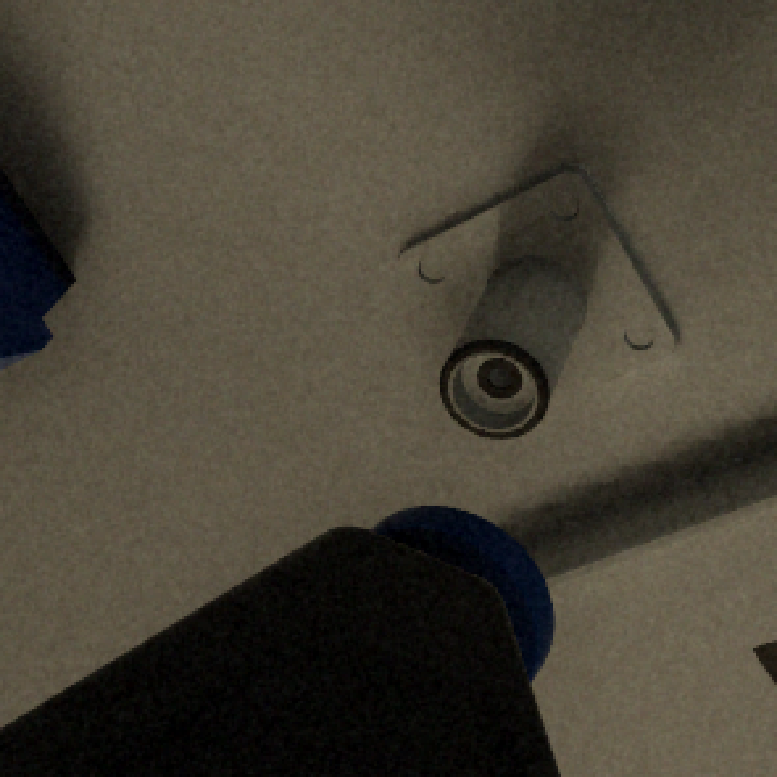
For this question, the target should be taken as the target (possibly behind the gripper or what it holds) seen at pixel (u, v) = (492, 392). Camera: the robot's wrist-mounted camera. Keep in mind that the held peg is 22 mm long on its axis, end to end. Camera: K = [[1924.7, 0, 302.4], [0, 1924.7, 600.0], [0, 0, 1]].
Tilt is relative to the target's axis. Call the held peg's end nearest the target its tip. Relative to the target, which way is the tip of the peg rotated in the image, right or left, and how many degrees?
Right, 10 degrees

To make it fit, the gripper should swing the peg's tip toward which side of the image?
Left

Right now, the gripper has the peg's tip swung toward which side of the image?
Right

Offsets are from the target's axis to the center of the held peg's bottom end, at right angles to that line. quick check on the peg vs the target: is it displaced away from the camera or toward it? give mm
away from the camera, 3 mm

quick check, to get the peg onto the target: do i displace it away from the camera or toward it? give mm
toward the camera, 3 mm

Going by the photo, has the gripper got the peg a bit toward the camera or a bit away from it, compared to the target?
A bit away from the camera, 3 mm.

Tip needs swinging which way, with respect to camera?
Toward the camera.

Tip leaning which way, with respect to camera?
Away from the camera.

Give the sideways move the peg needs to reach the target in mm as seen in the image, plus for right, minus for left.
-3 mm

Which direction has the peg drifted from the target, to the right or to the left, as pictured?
It has drifted to the right.
